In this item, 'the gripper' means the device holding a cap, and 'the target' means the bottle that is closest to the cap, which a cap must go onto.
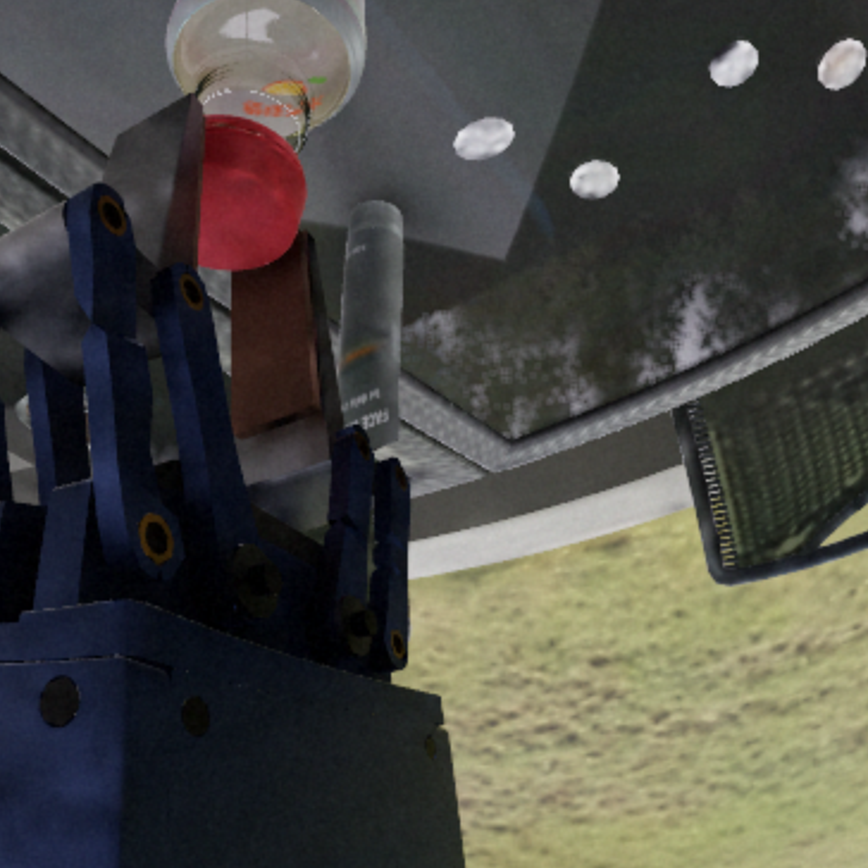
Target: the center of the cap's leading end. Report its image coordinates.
x=229, y=169

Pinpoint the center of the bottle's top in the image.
x=246, y=133

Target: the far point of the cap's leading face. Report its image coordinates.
x=218, y=218

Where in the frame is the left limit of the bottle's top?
x=189, y=120

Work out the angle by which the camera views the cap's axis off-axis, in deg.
45°

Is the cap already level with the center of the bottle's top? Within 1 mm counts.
no

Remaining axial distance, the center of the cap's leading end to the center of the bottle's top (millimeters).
11.5 mm

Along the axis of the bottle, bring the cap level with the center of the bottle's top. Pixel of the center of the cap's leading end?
x=236, y=139

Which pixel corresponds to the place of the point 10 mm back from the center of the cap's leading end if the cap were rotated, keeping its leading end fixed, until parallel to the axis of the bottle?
x=222, y=198

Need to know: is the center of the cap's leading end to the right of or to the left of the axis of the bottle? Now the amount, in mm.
left, 2.2 mm

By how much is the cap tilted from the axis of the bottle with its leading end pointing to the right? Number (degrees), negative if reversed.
0

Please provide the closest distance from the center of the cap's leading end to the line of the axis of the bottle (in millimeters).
3.4 mm
